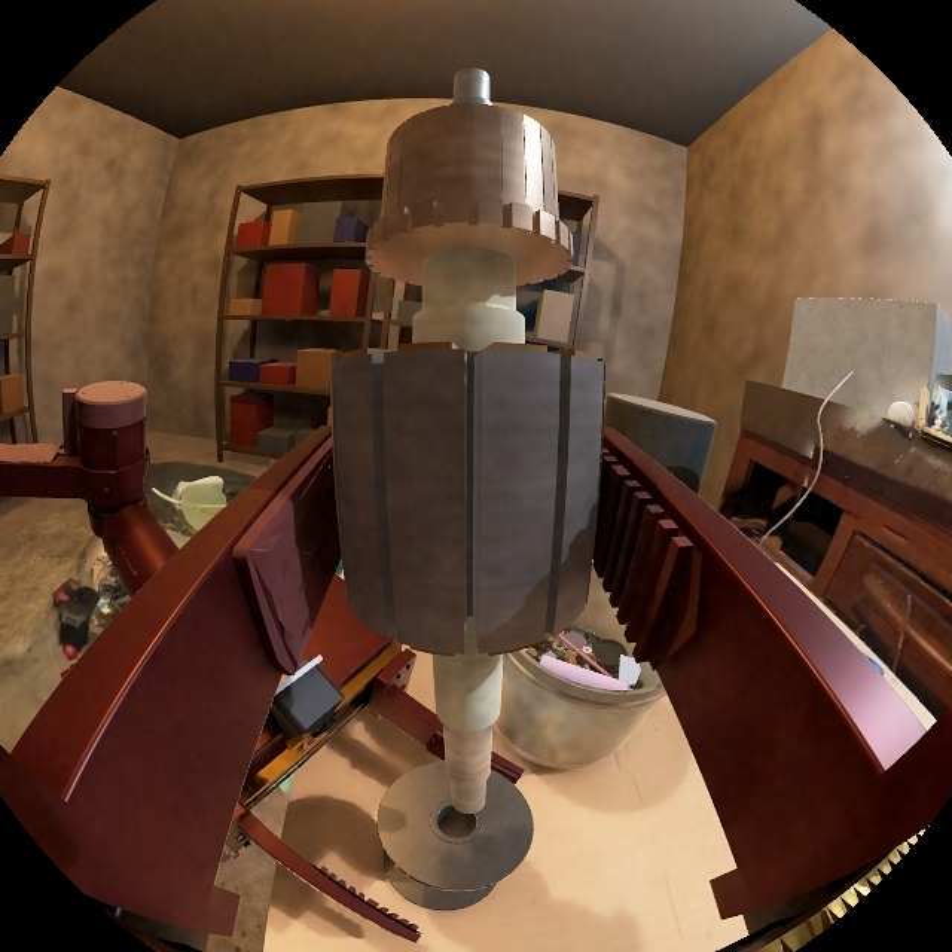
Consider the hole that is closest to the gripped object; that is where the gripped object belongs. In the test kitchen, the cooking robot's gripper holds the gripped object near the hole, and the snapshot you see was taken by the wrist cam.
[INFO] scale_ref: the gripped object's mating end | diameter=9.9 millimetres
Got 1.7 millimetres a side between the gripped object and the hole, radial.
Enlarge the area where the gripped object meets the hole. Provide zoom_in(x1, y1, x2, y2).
zoom_in(400, 740, 550, 890)
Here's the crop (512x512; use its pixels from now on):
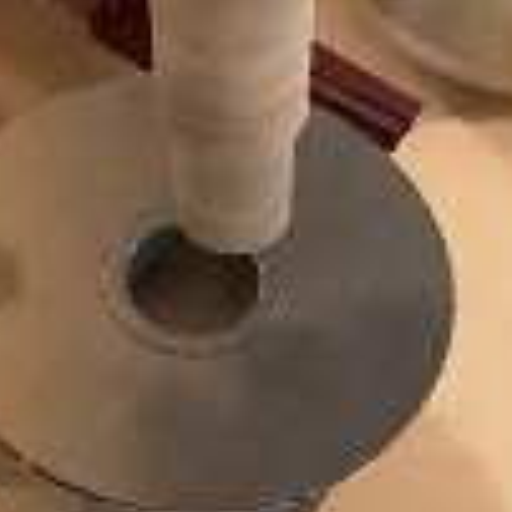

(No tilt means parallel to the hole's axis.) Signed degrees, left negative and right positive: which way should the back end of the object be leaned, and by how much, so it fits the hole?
+9°

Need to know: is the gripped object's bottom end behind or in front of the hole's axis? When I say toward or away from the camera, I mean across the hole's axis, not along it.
In front

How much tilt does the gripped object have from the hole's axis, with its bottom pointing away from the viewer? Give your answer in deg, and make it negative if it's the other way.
-5

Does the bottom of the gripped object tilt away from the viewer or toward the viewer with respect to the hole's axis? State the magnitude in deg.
Toward, 5 degrees

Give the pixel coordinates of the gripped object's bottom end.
(233, 215)

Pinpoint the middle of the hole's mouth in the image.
(193, 278)

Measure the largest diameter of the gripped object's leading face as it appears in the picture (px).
112 px

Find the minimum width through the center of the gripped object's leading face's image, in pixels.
86 px

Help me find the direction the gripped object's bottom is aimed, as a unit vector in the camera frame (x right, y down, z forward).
[-0.01, 0.98, 0.21]

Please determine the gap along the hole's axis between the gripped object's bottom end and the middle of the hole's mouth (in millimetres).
24 mm

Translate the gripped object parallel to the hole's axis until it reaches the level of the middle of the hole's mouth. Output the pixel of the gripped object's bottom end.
(204, 296)
